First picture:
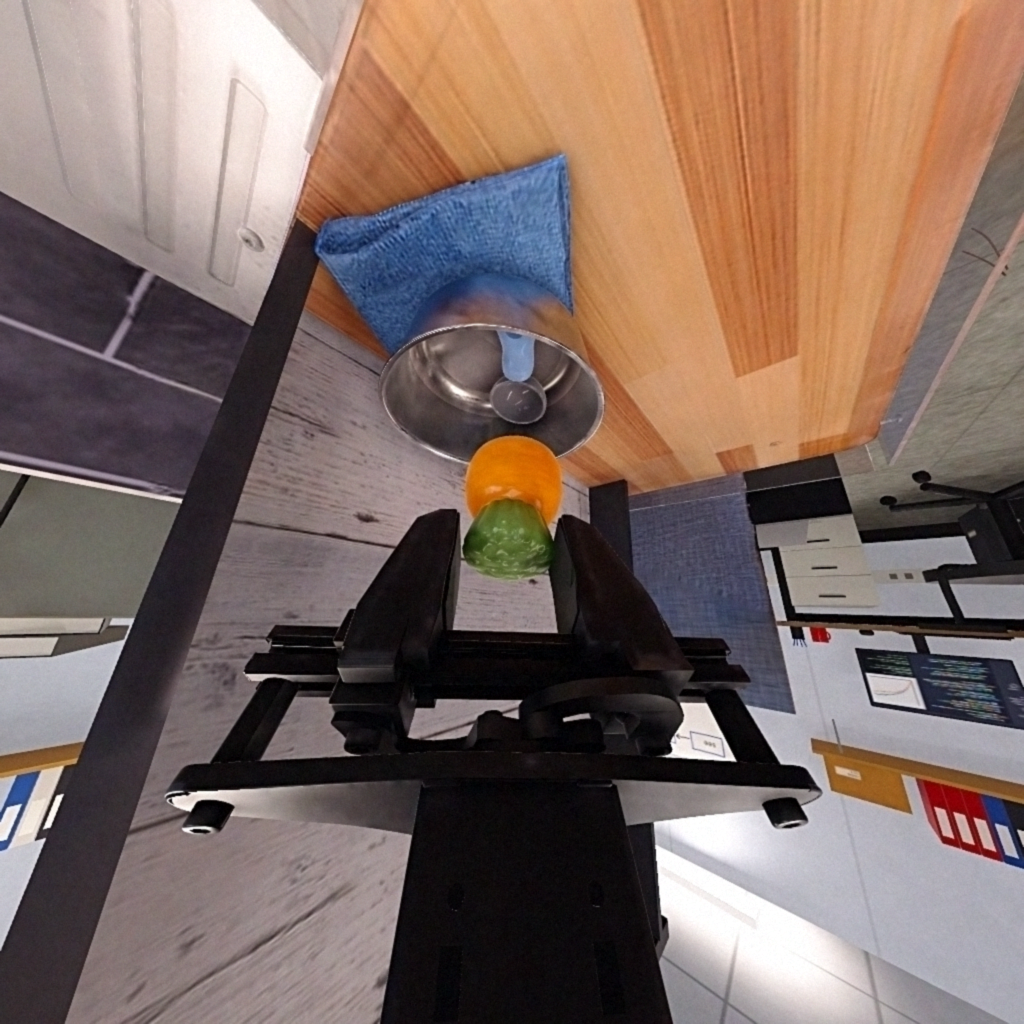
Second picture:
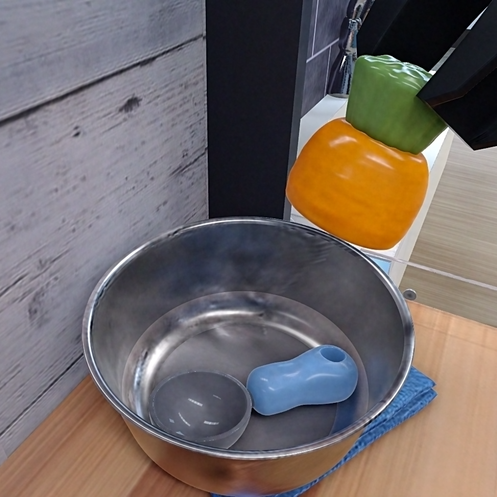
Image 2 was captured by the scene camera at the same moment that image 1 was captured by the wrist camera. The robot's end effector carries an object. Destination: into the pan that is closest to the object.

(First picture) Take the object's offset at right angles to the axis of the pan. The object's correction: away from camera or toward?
Away from the camera.

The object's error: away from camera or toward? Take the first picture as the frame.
Toward the camera.

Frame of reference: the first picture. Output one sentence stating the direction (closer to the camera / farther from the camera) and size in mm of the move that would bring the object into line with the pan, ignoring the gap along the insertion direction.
Move it 23.2 mm farther from the camera.

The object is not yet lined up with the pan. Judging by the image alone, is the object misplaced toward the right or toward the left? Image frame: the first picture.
Toward the right

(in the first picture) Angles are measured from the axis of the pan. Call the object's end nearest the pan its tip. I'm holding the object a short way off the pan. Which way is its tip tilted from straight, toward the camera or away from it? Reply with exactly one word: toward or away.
away

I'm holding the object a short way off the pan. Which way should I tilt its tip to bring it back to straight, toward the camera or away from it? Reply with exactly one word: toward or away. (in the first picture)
toward

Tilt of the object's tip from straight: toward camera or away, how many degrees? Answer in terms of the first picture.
Away, 22°
